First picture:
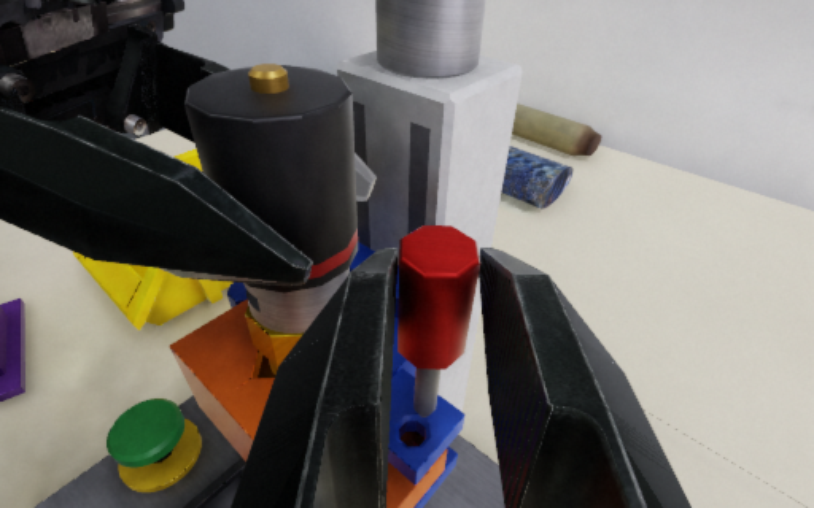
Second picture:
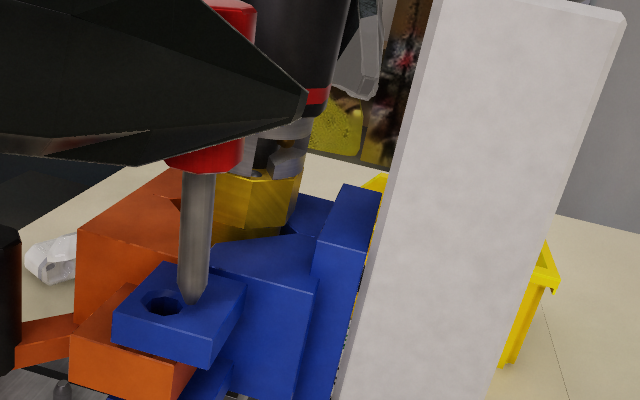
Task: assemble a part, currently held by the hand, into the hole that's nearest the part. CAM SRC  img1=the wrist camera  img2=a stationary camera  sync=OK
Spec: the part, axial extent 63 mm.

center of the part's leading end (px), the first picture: (423,413)
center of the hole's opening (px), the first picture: (412,431)
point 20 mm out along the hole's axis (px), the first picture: (415,389)
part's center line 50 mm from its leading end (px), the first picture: (435,294)
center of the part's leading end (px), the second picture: (190,302)
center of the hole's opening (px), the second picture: (164,302)
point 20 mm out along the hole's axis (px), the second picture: (174,219)
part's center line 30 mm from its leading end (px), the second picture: (199,175)
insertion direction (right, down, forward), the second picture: [-0.19, 0.91, 0.38]
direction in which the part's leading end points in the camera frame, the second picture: [-0.14, 0.90, 0.41]
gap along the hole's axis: 1 mm
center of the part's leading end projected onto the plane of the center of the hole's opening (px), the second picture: (190,307)
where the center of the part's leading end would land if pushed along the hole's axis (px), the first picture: (423,415)
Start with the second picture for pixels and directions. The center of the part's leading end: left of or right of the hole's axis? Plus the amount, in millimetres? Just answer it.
right, 5 mm
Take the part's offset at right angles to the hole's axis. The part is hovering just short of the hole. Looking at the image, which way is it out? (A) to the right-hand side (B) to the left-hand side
A
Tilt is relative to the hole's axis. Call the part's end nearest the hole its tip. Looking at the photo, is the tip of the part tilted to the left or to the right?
To the right.
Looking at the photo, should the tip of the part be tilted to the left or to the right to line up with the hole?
To the left.
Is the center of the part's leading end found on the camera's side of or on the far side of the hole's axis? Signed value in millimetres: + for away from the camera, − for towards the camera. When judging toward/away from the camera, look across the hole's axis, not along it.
-1
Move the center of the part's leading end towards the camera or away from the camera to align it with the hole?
away
